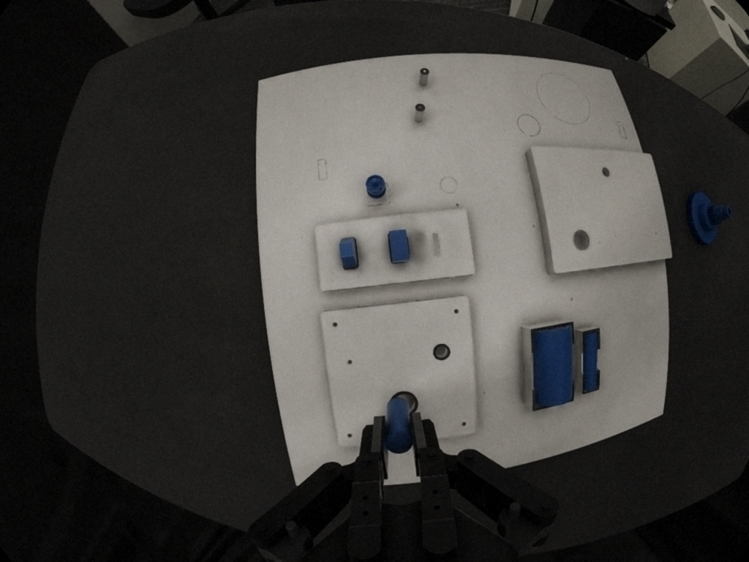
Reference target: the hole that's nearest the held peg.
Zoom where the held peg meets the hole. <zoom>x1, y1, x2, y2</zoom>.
<zoom>360, 360, 460, 460</zoom>
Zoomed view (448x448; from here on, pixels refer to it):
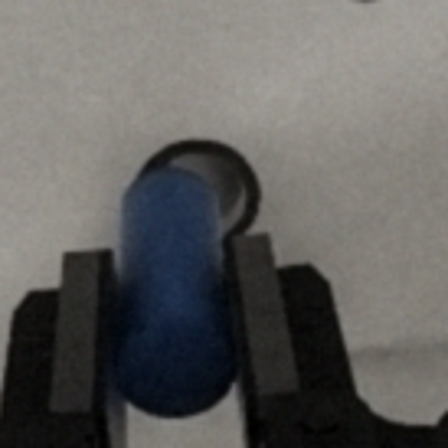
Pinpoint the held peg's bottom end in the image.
[169, 210]
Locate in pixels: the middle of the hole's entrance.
[197, 198]
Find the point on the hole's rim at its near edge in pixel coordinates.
[194, 152]
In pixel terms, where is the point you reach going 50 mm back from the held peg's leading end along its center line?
[177, 369]
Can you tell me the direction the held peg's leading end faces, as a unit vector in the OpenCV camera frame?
[0.05, -0.04, 1.00]
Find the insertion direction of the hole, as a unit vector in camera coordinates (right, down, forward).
[0.06, 0.03, 1.00]
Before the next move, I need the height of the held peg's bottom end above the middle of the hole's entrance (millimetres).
12.3 mm
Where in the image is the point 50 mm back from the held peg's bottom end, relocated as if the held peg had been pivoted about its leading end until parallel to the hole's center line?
[172, 347]
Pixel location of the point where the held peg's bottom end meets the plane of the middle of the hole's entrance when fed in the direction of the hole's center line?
[168, 184]
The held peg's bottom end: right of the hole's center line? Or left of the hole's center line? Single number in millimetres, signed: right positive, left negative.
-4.7
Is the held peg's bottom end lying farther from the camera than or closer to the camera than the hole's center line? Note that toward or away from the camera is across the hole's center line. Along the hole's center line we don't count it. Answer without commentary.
closer
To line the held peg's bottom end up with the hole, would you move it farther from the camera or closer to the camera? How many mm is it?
farther, 2.9 mm
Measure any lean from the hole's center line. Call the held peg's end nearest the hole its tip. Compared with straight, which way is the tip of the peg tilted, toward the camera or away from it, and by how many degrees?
Toward the camera, 4°
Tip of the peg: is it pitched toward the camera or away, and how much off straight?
Toward, 4°
